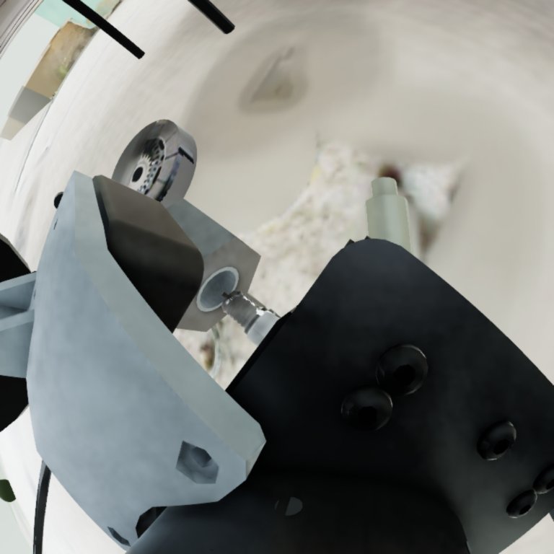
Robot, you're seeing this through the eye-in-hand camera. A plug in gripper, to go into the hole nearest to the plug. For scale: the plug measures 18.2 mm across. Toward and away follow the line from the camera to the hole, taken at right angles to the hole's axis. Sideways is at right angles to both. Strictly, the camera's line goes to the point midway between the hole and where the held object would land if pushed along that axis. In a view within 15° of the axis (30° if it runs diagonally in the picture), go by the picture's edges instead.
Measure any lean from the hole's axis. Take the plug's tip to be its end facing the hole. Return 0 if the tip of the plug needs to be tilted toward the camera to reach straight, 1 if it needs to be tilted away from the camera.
1

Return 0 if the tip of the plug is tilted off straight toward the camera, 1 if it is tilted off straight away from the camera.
0

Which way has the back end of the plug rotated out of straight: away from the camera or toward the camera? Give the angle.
Away from the camera, 14°

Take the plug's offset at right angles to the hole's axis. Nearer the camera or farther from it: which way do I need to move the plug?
Nearer the camera.

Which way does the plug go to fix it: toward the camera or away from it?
Toward the camera, 4.4 mm.
